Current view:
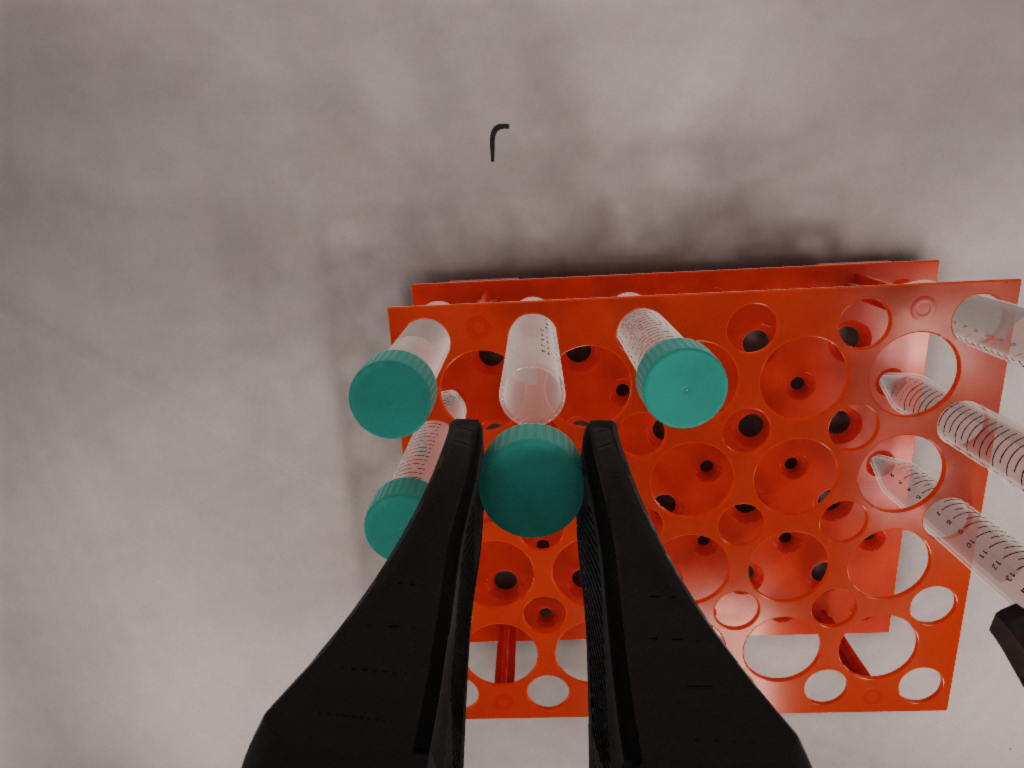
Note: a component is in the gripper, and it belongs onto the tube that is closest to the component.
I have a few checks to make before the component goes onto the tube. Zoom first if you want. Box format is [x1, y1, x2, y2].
[410, 320, 640, 550]
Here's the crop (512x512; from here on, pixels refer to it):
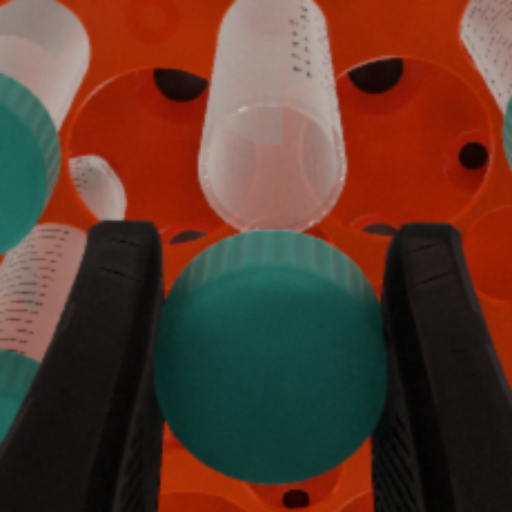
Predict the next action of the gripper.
Swing the component's tail end 3 degrees away from the camera, pivoting on its leading end. Move the component 7.2 mm toward the camera. Then slide it straight on.
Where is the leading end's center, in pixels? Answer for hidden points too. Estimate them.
[271, 335]
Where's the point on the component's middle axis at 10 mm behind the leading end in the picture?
[271, 377]
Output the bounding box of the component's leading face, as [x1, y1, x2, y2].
[159, 227, 385, 440]
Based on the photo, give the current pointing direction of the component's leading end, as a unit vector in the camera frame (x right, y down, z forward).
[0.04, -0.24, 0.97]
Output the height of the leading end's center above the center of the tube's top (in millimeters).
29.2
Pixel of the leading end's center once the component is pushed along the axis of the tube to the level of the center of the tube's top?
[272, 227]
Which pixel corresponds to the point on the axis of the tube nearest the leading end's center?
[271, 265]
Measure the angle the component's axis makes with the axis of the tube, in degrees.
3
